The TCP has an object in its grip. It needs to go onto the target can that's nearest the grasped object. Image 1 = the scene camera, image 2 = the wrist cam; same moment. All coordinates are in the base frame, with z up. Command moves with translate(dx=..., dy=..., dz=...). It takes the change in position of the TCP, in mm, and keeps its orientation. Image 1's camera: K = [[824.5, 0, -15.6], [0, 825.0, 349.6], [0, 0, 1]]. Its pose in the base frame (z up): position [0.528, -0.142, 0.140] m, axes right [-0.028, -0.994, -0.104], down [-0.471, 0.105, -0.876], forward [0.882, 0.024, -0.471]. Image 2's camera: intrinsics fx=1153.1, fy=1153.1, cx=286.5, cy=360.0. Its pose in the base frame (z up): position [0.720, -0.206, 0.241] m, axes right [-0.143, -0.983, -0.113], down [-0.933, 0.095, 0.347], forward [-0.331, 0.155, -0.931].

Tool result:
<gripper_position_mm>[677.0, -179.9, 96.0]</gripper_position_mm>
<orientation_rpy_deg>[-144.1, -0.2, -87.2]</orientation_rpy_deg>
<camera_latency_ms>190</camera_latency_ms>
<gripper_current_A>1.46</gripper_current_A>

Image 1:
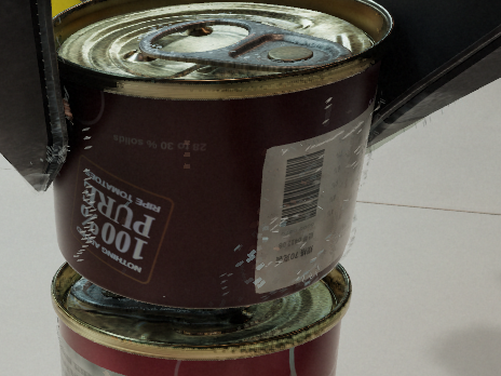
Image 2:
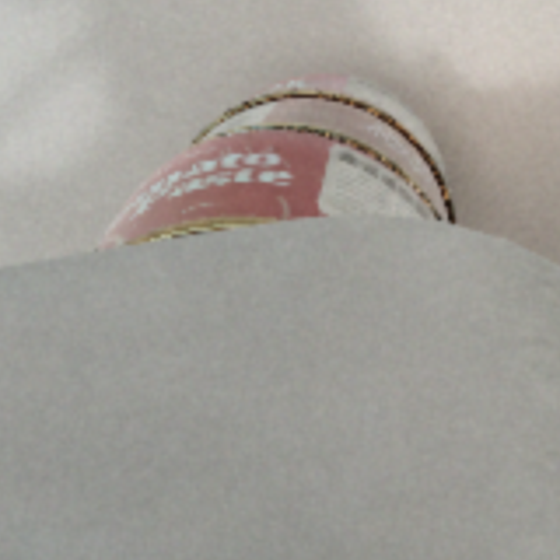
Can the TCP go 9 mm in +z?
translate(dx=0.0, dy=0.0, dz=9.0)
